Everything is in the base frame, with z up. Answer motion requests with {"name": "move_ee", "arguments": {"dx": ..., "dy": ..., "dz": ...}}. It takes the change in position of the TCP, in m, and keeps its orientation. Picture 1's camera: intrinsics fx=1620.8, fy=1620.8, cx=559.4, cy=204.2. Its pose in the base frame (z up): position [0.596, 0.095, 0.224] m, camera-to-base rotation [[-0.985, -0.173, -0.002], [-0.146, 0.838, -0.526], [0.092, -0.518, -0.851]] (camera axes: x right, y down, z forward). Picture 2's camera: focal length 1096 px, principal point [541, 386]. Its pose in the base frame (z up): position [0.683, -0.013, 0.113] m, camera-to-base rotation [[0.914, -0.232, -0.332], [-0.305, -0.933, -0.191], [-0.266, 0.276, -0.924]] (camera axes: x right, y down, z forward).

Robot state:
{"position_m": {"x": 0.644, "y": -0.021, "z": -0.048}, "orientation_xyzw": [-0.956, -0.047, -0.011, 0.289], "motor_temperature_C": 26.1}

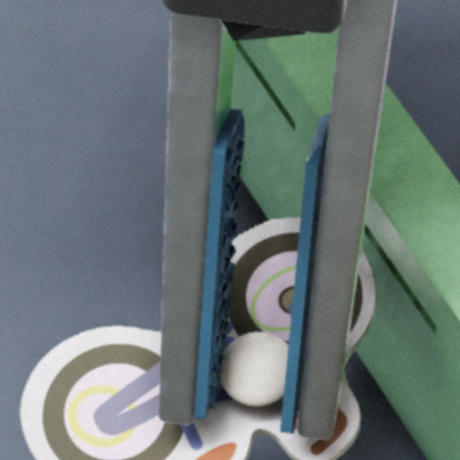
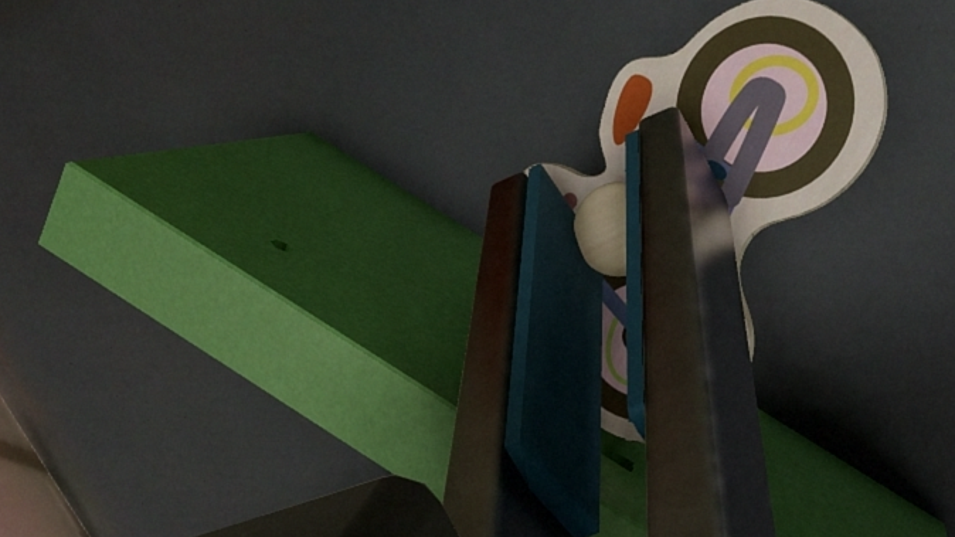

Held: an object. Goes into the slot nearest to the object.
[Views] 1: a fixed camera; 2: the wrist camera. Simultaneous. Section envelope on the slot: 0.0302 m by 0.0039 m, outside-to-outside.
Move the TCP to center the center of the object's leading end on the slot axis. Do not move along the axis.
{"name": "move_ee", "arguments": {"dx": -0.005, "dy": 0.005, "dz": 0.002}}
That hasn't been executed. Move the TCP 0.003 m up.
{"name": "move_ee", "arguments": {"dx": 0.000, "dy": 0.000, "dz": 0.003}}
